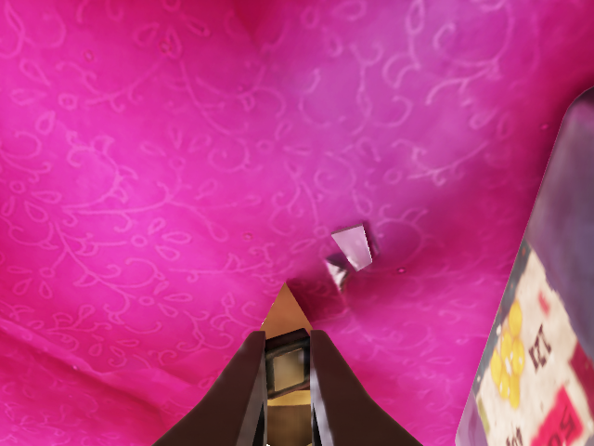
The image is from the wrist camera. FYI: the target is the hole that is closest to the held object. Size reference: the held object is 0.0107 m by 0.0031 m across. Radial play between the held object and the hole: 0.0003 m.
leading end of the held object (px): x=287, y=389
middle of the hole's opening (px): x=288, y=398
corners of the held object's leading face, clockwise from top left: x=262, y=392, x=306, y=376, x=311, y=386, x=267, y=402
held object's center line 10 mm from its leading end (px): x=286, y=358
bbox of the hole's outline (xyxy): [263, 390, 313, 405]
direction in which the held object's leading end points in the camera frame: [0.01, 0.84, 0.55]
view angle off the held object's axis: 39.5°
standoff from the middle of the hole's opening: 2.2 mm
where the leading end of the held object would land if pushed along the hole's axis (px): x=287, y=395
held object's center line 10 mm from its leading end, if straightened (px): x=286, y=358
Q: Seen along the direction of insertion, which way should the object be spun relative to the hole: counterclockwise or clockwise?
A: It should be spun clockwise.
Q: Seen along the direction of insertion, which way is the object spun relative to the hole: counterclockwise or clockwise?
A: It's spun counterclockwise.
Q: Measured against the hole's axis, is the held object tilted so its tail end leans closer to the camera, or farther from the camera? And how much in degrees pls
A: 1.3° farther
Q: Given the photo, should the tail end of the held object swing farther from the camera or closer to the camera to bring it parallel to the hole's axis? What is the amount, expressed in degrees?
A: 1.3° closer
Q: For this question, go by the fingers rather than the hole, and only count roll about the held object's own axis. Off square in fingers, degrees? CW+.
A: -22.9°
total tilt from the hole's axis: 1.3°
